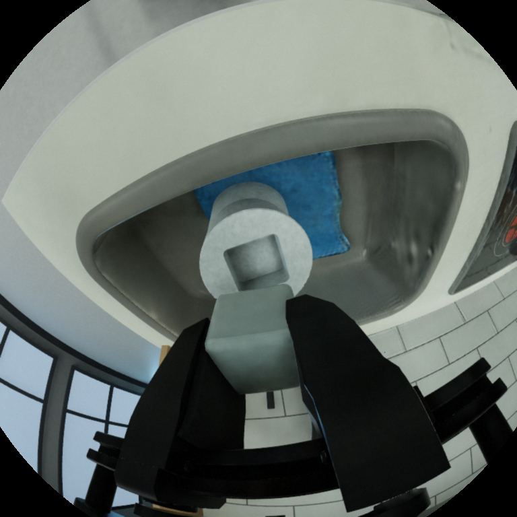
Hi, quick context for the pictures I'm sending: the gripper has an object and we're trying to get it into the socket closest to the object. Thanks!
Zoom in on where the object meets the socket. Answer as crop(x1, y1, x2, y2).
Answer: crop(140, 170, 400, 430)
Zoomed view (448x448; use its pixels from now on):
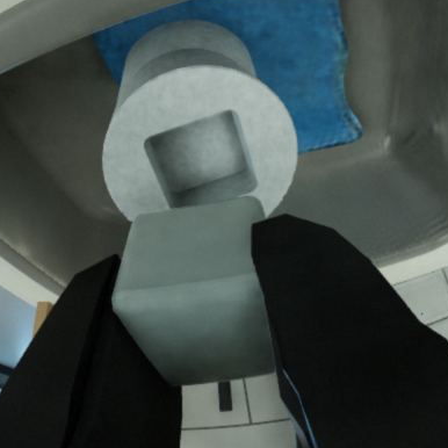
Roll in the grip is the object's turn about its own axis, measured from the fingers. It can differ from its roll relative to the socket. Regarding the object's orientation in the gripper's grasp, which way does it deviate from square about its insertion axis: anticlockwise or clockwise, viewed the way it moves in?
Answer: Clockwise
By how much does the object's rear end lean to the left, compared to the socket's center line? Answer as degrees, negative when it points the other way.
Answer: +6
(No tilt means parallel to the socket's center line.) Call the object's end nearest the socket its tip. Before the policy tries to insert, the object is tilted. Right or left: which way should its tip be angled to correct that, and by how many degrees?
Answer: Left, 6 degrees
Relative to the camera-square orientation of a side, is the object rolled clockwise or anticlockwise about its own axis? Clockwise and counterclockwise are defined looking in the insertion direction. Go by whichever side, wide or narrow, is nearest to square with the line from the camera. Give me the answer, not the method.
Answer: anticlockwise
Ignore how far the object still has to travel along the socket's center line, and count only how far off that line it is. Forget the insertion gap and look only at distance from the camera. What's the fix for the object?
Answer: Move it toward the camera.
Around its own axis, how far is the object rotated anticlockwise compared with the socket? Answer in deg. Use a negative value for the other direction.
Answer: -6
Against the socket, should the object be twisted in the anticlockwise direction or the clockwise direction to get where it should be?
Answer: anticlockwise
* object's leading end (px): [206, 251]
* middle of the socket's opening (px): [203, 165]
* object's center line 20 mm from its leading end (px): [208, 326]
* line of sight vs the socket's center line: 27°
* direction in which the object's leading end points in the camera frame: [-0.01, -0.39, 0.92]
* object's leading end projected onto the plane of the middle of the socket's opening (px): [190, 173]
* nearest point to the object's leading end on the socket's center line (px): [225, 241]
